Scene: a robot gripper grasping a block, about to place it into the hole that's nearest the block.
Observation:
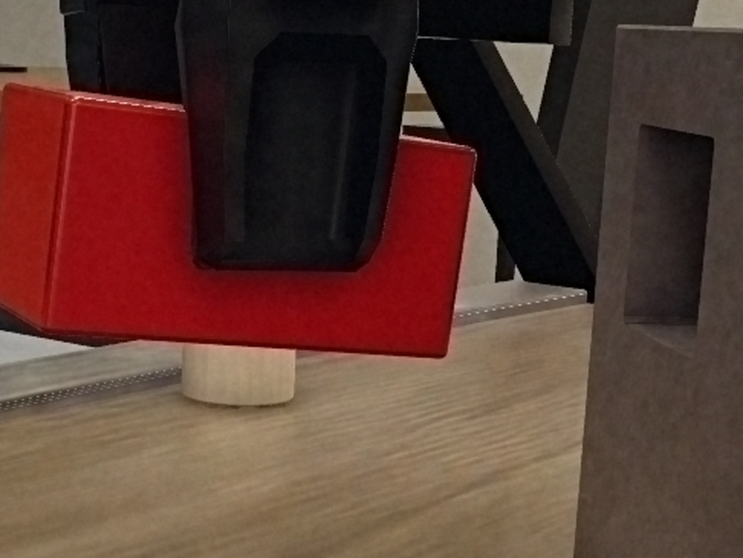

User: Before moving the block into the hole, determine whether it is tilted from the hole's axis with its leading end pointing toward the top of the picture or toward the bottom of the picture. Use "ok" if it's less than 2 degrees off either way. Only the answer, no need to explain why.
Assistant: down

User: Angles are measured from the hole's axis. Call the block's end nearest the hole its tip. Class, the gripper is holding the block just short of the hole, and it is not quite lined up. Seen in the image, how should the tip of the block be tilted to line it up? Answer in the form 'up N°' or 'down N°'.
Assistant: up 3°

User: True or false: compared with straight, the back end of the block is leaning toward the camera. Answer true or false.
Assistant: true

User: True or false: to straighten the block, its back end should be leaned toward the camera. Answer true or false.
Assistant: false

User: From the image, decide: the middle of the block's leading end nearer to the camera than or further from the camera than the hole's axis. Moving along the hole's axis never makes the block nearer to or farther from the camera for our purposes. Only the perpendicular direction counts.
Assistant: further

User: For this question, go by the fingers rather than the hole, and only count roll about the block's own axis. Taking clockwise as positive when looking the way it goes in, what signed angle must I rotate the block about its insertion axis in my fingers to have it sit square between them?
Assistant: -5°

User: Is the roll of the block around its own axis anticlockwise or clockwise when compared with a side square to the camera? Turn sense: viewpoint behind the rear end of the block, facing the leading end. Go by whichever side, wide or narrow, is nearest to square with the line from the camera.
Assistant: clockwise

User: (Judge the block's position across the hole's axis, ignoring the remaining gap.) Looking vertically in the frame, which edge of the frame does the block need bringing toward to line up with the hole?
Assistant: The top edge

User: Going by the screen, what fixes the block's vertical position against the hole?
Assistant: Bring it higher
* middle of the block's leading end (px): [415, 241]
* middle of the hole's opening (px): [665, 236]
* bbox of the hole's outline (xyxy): [622, 123, 715, 360]
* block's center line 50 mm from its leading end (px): [100, 210]
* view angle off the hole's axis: 69 degrees
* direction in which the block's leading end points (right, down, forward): [0.88, 0.04, 0.47]
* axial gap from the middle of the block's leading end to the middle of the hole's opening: 37.3 mm
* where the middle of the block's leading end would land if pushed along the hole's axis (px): [649, 248]
